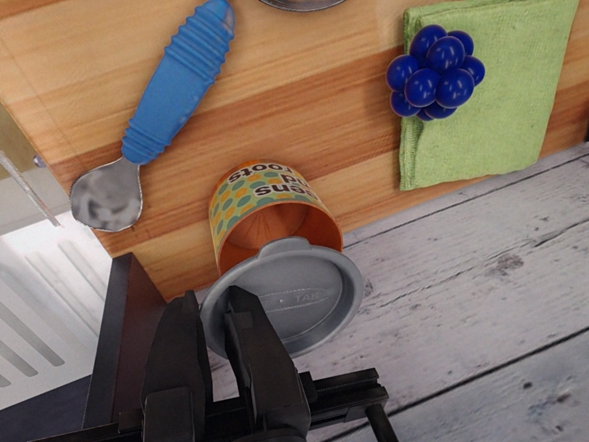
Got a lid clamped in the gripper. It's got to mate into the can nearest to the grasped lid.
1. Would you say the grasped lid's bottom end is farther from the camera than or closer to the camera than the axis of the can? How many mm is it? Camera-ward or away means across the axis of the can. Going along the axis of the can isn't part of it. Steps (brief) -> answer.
Leading end at [281, 300], can at [282, 257]
Gap along the axis ≈ 33.0 mm
Pushed straight in, it lands at [265, 252]
Its miss has a component of 11.3 px closer to the camera
Scale that way ≈ 1.62 px/mm
Offset = 11.3 / 1.62 = 7.0 mm
Final answer: 7.0 mm closer
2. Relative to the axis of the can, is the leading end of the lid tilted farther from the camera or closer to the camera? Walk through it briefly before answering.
If it were straight, the lid would be seen about 46° from end-on
It's seen about 51° from end-on
Its tail end leans 51 - 46 = 5° farther from the camera, so its leading end points closer to the camera
Final answer: closer
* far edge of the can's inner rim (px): [297, 299]
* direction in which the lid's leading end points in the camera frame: [-0.27, -0.58, 0.77]
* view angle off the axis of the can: 40°
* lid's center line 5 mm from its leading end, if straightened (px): [284, 309]
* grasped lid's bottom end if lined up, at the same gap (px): [301, 305]
